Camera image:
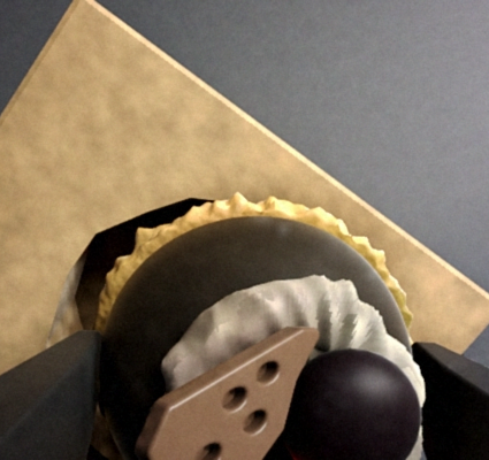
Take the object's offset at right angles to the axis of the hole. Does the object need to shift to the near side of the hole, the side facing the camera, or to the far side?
far

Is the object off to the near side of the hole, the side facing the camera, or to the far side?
near

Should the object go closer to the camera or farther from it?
Farther

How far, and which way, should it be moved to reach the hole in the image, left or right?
9.2 mm left

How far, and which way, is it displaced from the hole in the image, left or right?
9.2 mm right
